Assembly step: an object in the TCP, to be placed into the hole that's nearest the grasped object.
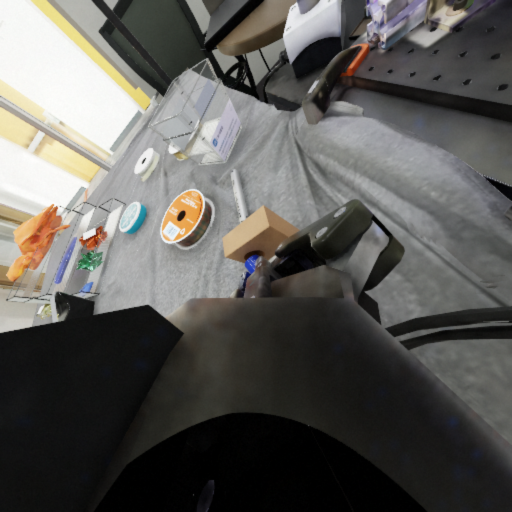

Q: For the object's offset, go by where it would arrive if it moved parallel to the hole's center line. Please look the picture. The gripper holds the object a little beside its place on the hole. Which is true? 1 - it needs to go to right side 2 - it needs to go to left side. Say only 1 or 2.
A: 1
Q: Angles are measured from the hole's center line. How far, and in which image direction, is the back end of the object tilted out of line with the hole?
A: 24° to the right
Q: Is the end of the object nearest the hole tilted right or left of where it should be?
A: left
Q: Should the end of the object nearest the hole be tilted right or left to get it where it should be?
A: right
